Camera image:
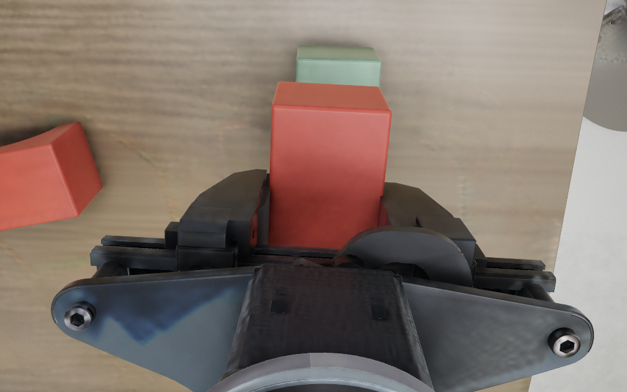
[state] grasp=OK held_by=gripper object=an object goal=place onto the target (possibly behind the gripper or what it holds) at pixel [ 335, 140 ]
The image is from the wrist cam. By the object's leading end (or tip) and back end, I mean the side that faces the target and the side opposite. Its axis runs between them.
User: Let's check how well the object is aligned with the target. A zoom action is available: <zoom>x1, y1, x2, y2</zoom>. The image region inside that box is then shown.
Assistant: <zoom>170, 0, 510, 340</zoom>
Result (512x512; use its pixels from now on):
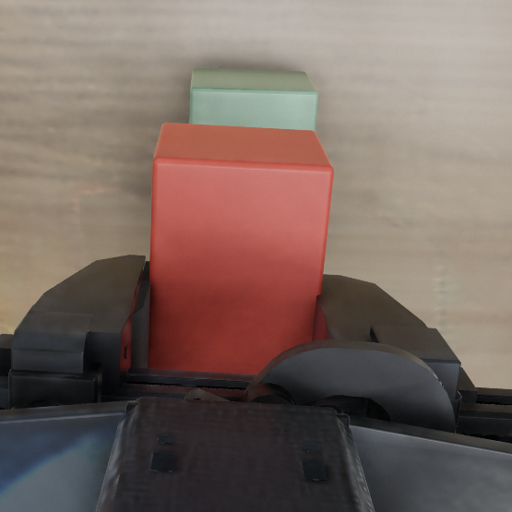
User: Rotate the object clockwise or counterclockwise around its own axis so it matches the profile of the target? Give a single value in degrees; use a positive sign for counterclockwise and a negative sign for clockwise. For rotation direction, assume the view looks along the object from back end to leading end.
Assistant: +1
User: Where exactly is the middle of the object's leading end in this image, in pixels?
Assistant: [229, 270]
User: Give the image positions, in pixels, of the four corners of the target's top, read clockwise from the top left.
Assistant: [188, 86], [320, 90], [302, 324], [183, 320]
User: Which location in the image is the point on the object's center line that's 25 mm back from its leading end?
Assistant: [232, 319]
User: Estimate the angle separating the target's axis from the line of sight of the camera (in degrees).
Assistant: 18 deg
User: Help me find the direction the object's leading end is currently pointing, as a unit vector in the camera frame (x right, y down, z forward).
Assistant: [0.00, -0.38, 0.93]
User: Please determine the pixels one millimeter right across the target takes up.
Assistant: 4.1
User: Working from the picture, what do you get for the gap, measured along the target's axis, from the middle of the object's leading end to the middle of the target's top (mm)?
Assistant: 38.5 mm
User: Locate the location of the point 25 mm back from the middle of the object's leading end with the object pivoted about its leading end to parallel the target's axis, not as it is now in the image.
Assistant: [232, 320]
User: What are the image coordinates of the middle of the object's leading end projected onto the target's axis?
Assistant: [255, 268]
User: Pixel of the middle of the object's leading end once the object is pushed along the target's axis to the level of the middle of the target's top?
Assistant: [226, 213]
